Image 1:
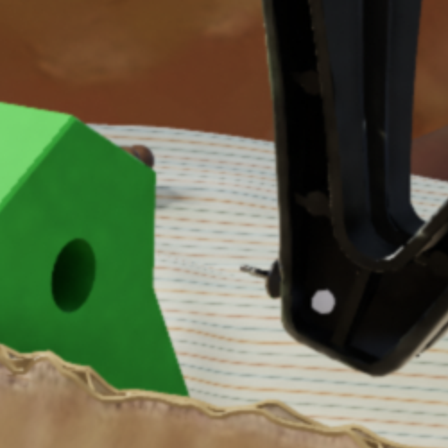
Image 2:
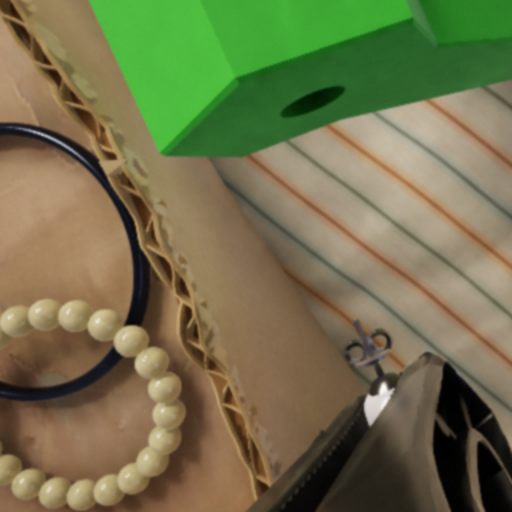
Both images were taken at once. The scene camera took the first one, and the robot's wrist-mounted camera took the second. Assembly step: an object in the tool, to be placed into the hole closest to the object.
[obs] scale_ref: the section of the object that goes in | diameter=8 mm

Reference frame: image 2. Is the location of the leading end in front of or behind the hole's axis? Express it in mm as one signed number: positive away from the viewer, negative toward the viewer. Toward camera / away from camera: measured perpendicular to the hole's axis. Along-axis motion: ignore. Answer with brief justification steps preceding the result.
Image 2: leading end at (354, 318), hole at (313, 102)
Image 1: leading end at (240, 267), hole at (73, 275)
Let g be the gap along the axis, d the offset away from image 2's camera, and s the offset to the right in image 2
s ≈ -6.3 mm
In image 2 it looks 25.1 mm out along the axis: 0.97 g + 0.23 d + 0.01 s = 25.1
In image 1 it looks -4.8 mm across the axis (down is positive): 1.0 d + 0.03 s = -4.8
Solving: g = 27.0 mm, d = -4.6 mm
Answer: -4.6
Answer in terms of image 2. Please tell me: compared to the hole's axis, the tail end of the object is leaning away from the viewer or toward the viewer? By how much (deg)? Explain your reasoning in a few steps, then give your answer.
Leading end at (354, 318)
10 mm back along its center line: (388, 390)
If it were straight, that would be at (387, 392)
The difference has a component of 1.4 px away from the viewer
At about 2.0 px/mm, that's 1.4 / 2.0 = 0.7 mm
Its tail end leans asin(0.7 / 10) = 4° that way, so its leading end points toward the viewer
Answer: Away, 4°
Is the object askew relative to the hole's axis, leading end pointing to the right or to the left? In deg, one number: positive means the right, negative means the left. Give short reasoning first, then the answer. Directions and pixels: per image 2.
Leading end at (354, 318)
10 mm back along its center line: (388, 390)
If it were straight, that would be at (387, 392)
The difference has a component of 1.3 px to the right
At about 8.17 px/mm, that's 1.3 / 8.17 = 0.2 mm
Its tail end leans asin(0.2 / 10) = 1° that way, so its leading end points to the left
Answer: -1
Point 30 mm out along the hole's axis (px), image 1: (282, 318)
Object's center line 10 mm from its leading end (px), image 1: (312, 287)
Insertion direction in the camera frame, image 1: [-0.78, -0.19, 0.60]
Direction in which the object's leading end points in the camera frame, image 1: [-0.77, -0.26, 0.58]
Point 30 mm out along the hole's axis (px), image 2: (408, 315)
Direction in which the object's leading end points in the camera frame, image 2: [-0.41, -0.90, -0.13]
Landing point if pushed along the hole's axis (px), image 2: (261, 113)
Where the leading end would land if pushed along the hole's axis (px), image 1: (52, 230)
